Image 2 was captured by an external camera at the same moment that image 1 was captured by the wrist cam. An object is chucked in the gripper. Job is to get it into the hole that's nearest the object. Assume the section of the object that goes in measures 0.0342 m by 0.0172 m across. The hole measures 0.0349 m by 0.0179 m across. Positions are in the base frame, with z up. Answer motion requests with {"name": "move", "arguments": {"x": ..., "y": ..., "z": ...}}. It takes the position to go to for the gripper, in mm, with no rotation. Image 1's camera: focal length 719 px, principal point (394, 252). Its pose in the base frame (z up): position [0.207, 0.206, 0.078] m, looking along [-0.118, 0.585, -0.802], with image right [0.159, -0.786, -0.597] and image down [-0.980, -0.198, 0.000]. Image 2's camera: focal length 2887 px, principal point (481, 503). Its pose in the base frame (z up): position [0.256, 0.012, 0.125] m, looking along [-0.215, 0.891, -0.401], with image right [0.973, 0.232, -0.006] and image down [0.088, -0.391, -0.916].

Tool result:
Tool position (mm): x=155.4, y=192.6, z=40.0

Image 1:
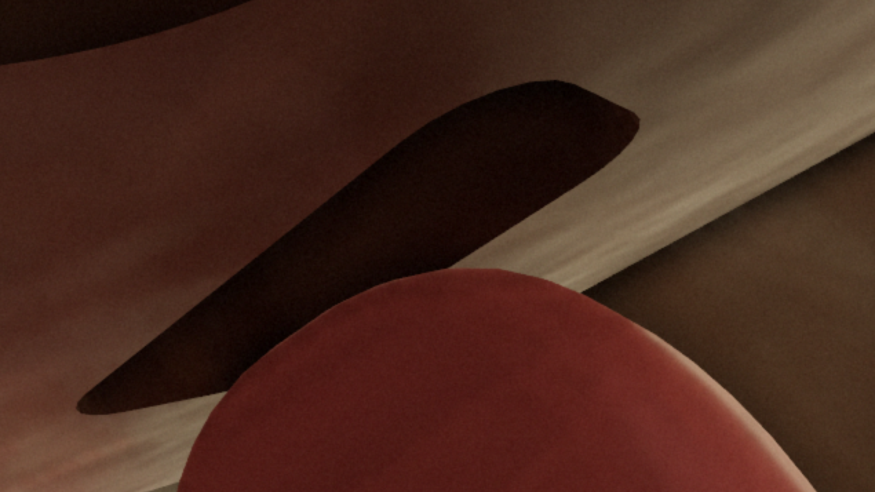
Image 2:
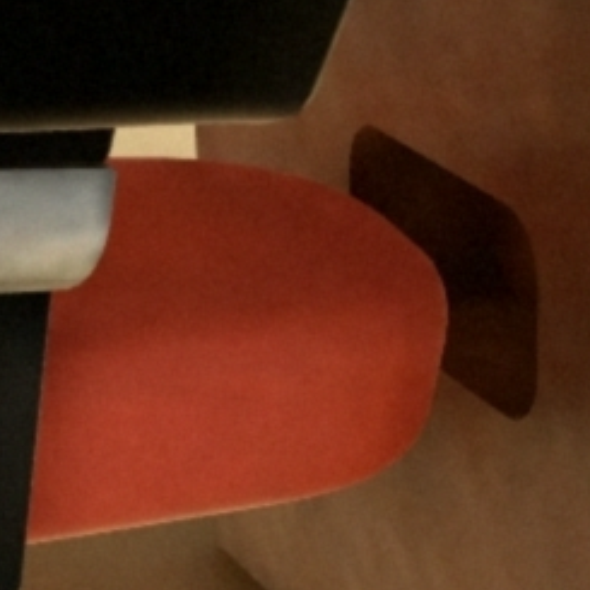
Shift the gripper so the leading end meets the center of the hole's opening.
{"name": "move", "arguments": {"x": 159.4, "y": 191.0, "z": 44.8}}
